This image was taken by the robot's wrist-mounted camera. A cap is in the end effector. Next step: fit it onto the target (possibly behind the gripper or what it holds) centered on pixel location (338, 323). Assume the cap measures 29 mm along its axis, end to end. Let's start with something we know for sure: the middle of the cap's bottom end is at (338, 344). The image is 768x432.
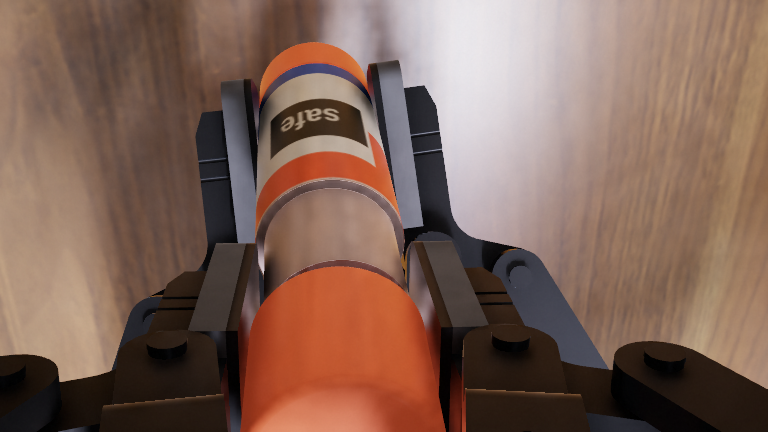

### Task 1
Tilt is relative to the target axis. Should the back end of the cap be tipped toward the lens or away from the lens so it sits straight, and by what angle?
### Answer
Away from the lens, 5°
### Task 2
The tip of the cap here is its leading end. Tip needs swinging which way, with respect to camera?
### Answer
Toward the camera.
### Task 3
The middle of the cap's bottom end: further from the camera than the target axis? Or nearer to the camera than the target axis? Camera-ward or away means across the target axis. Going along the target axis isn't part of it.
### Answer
Nearer
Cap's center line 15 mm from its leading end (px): (341, 403)
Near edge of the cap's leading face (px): (330, 266)
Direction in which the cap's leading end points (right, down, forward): [-0.07, -0.42, 0.91]
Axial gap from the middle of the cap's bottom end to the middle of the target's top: 6.3 mm
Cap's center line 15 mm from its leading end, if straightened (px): (344, 410)
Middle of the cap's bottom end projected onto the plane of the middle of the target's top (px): (335, 319)
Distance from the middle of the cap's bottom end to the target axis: 0.9 mm
